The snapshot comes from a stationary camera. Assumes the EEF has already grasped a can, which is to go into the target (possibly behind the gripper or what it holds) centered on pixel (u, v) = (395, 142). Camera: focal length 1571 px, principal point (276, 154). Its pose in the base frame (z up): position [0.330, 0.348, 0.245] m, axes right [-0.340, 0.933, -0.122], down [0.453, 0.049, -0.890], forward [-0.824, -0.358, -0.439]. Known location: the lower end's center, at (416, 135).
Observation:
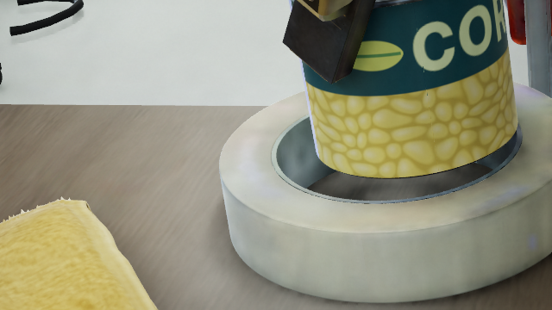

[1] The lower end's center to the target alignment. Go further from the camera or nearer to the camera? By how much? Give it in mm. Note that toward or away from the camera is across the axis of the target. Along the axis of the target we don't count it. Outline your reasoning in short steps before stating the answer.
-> Lower end at (416, 135), target at (395, 142)
Gap along the axis ≈ 4.1 mm
Pushed straight in, it lands at (417, 146)
Its miss has a component of 6.0 px nearer to the camera
Scale that way ≈ 1.4 px/mm
Offset = 6.0 / 1.4 = 4.3 mm
=> further, 4.3 mm
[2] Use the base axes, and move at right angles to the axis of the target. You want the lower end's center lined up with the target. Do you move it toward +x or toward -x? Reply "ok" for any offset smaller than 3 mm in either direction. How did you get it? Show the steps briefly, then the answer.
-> Move to the right ≈ -6.7 mm, along [-0.31, 0.95, 0.00]
Move further from the camera ≈ 4.3 mm, along [-0.95, -0.31, 0.00]
x: -6.7 × -0.31 + 4.3 × -0.95 = -2.0 mm
=> ok
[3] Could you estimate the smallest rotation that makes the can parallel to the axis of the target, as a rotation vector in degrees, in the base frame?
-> [-4, 1, 0]
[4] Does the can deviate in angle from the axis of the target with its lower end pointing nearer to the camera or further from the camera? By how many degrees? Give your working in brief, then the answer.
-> If it were straight, the can would be seen about 64° from end-on
It's seen about 67° from end-on
Its back end leans 67 - 64 = 3° further from the camera, so its lower end points nearer to the camera
=> nearer, 3°
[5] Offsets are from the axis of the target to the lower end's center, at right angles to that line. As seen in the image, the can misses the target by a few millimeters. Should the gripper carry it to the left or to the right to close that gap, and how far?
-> To the left, 6.7 mm
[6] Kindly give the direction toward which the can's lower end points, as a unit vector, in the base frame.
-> [0.03, 0.07, -1.00]
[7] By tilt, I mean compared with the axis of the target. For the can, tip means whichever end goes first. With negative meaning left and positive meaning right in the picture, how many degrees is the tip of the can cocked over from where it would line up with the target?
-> 3°
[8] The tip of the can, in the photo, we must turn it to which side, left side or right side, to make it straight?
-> left
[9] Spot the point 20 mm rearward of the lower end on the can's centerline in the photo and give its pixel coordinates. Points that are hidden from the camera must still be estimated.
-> (407, 76)
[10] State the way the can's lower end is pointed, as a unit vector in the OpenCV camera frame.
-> [0.17, 0.90, 0.39]
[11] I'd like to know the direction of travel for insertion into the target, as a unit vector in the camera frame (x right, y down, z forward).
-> [0.12, 0.89, 0.44]
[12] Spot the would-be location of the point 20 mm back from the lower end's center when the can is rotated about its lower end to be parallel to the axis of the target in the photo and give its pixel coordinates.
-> (410, 76)
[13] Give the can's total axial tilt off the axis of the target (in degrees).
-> 4°
